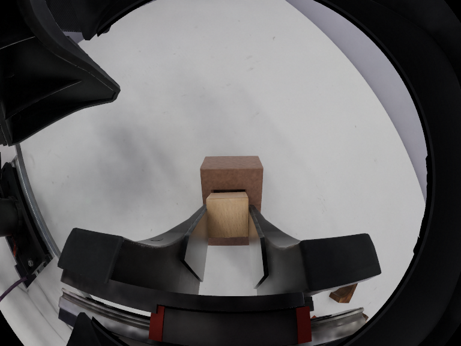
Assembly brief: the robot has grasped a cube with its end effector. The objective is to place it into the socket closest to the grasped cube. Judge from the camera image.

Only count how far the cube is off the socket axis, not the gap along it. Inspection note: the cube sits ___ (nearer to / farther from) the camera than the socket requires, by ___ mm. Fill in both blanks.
Nearer to, 2 mm

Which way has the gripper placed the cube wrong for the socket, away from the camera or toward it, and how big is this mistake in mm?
Toward the camera, 2 mm.

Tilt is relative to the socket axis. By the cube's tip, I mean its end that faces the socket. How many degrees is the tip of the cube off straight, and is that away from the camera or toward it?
20°, away from the camera

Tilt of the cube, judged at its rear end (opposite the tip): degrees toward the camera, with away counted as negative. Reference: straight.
20°

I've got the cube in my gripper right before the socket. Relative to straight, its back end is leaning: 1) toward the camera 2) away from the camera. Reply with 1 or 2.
1
